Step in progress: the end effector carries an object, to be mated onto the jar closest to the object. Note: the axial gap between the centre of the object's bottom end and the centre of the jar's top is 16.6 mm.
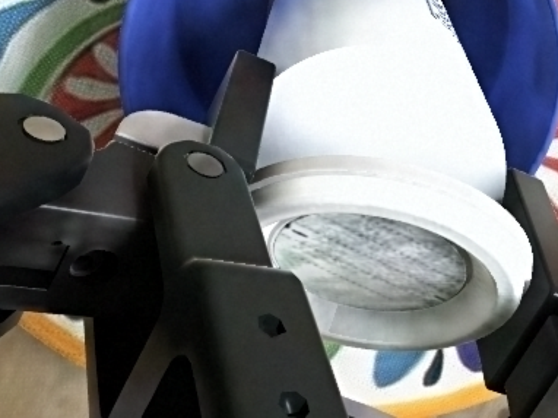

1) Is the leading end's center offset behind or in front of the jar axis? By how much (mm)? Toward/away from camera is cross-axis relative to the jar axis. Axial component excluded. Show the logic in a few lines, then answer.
Leading end at (372, 249), jar at (367, 180)
Gap along the axis ≈ 16.6 mm
Pushed straight on, it lands at (368, 199)
Its miss has a component of 19.2 px away from the viewer
Scale that way ≈ 5.23 px/mm
Offset = 19.2 / 5.23 = 3.7 mm
=> 3.7 mm behind
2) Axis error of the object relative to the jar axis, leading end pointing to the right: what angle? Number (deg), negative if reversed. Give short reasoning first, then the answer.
Leading end at (372, 249)
10 mm back along its center line: (361, 310)
If it were straight, that would be at (374, 285)
The difference has a component of 14.4 px to the left
At about 6.81 px/mm, that's 14.4 / 6.81 = 2.1 mm
Its rear end leans asin(2.1 / 10) = 12° that way, so its leading end points to the right
=> 12
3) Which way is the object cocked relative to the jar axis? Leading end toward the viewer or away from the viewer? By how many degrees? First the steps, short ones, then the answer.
If it were straight, the object would be seen about 30° from end-on
It's seen about 61° from end-on
Its rear end leans 61 - 30 = 31° away from the viewer, so its leading end points toward the viewer
=> 31 degrees toward
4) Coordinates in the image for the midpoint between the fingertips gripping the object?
(371, 154)
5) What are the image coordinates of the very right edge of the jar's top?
(508, 168)
